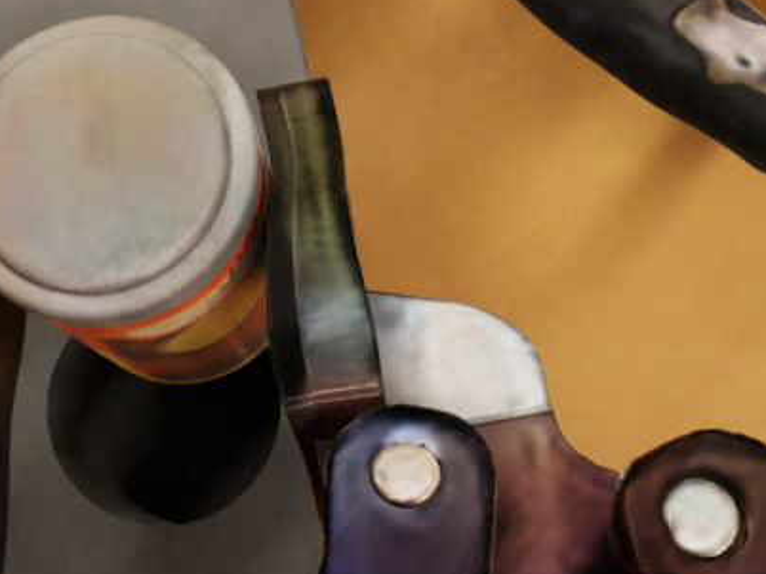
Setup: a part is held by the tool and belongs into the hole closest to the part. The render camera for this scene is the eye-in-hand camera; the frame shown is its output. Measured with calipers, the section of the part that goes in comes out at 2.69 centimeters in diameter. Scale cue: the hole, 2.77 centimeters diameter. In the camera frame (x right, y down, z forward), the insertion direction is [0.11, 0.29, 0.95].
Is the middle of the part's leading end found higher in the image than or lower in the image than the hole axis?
Higher
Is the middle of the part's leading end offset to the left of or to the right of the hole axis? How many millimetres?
Right, 3 mm
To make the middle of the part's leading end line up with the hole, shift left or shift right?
Left
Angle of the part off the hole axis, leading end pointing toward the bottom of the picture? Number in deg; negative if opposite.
1
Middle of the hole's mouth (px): [162, 403]
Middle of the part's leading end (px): [185, 270]
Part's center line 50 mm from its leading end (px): [95, 158]
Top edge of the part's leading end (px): [186, 160]
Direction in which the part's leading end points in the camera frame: [0.12, 0.31, 0.94]
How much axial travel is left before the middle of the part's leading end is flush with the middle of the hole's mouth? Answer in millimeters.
Can't tell exactly from nearly end-on: roughly 0 to 15 mm. A look from the side would help.
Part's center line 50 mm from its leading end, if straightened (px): [100, 166]
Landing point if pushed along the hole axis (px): [188, 274]
